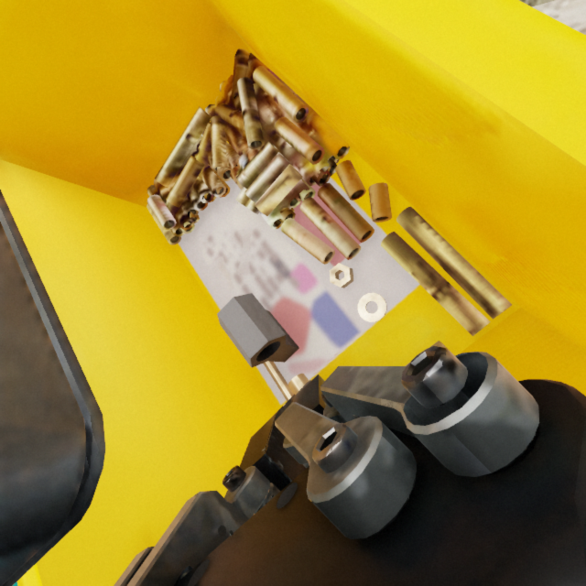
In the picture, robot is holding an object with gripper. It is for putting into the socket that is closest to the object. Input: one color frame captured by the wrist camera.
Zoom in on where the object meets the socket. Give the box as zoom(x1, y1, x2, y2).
zoom(220, 320, 320, 420)
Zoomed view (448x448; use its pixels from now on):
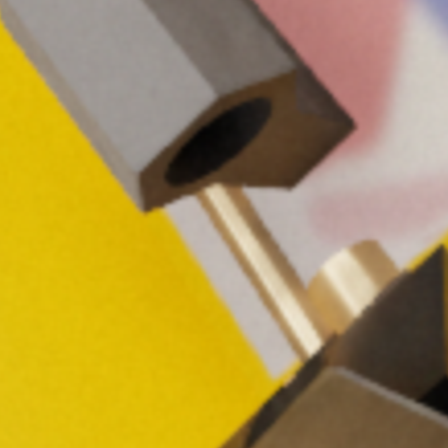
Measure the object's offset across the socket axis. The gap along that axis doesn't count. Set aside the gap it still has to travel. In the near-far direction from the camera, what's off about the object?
It's too far from the camera.
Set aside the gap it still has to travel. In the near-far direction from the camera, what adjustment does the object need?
Move it nearer the camera.
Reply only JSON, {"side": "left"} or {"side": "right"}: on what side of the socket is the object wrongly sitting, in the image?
{"side": "right"}
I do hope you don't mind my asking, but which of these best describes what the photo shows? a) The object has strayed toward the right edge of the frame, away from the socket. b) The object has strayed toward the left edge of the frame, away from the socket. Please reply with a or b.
a
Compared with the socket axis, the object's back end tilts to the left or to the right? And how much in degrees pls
Left, 1°
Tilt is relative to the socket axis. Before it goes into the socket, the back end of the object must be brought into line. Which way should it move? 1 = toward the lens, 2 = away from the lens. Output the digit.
2
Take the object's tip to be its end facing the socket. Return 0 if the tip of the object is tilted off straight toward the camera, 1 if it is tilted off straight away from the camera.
1
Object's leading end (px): (343, 269)
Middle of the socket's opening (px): (219, 142)
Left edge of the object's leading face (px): (307, 297)
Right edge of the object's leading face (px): (378, 241)
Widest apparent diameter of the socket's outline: 134 px
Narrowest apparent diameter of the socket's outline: 43 px
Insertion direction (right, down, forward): [-0.61, -0.68, 0.40]
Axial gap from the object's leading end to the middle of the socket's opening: 15 mm
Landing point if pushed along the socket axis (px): (250, 151)
